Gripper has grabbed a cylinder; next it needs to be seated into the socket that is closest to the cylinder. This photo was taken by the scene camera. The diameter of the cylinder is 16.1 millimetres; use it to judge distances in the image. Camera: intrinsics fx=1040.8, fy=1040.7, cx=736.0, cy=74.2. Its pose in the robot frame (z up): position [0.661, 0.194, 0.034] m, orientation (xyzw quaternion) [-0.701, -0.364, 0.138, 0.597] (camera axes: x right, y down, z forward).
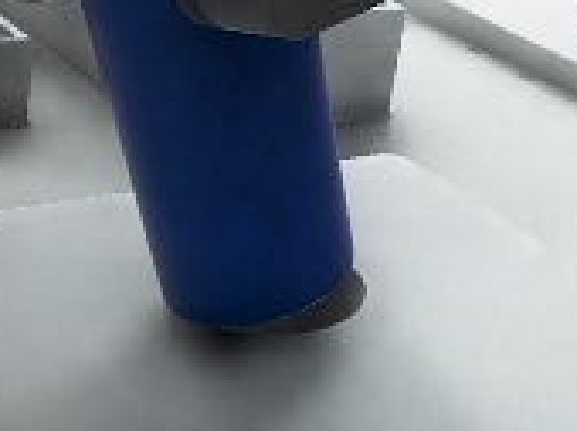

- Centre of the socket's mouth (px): (272, 285)
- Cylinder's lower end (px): (261, 270)
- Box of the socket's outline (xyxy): [173, 244, 365, 333]
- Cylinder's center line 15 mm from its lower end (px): (231, 129)
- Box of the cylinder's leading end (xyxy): [162, 218, 355, 331]
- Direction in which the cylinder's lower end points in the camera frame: [-0.04, 0.88, 0.47]
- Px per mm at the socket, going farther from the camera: 5.3
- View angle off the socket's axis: 61 deg
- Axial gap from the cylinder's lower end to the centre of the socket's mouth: 3.4 mm
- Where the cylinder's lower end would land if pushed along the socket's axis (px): (257, 303)
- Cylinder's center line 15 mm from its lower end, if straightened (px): (283, 117)
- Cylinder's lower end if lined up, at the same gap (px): (277, 253)

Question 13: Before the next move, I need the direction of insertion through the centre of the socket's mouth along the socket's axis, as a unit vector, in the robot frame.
[0.00, 0.00, -1.00]

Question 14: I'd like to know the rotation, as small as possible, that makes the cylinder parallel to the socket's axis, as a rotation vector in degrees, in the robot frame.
[-17, -1, 0]

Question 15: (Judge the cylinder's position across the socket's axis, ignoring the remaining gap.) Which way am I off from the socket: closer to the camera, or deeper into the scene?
Closer to the camera.

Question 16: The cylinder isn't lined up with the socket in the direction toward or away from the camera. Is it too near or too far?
Too near

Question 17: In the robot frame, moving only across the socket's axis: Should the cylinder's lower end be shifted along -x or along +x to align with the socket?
-x

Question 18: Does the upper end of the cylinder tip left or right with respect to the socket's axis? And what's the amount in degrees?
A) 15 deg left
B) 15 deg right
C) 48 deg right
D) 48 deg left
A

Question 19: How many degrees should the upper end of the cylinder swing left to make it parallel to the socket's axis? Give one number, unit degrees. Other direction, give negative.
-15

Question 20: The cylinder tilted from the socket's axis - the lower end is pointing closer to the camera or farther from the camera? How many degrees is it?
9 deg farther
